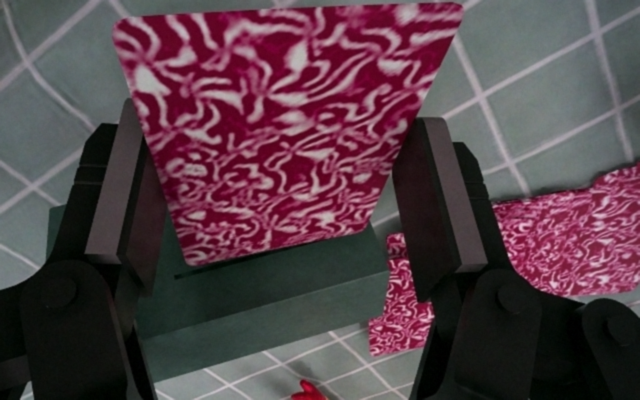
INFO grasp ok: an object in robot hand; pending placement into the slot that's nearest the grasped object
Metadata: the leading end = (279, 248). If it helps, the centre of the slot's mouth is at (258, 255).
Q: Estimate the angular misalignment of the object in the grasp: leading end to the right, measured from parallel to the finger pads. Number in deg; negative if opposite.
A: 0
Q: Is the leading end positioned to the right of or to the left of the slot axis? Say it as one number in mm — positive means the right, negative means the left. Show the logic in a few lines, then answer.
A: Leading end at (279, 248), slot at (258, 255)
Gap along the axis ≈ 12.0 mm
Pushed straight in, it lands at (284, 265)
Its miss has a component of 22.2 px to the right
Scale that way ≈ 2.98 px/mm
Offset = 22.2 / 2.98 = 7.4 mm
=> 7.4
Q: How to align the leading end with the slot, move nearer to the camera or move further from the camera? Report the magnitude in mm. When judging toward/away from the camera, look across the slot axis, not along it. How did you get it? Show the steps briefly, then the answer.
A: Leading end at (279, 248), slot at (258, 255)
Gap along the axis ≈ 12.0 mm
Pushed straight in, it lands at (284, 265)
Its miss has a component of 17.4 px nearer to the camera
Scale that way ≈ 2.61 px/mm
Offset = 17.4 / 2.61 = 6.7 mm
=> further, 6.7 mm
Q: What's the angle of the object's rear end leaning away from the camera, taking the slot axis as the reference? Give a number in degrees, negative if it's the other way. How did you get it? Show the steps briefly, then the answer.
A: Leading end at (279, 248)
50 mm back along its center line: (289, 152)
If it were straight, that would be at (252, 140)
The difference has a component of 18.9 px nearer to the camera
At about 3.38 px/mm, that's 18.9 / 3.38 = 5.6 mm
Its rear end leans asin(5.6 / 50) = 6° that way, so its leading end points further from the camera
=> -6
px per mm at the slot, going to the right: 3.0
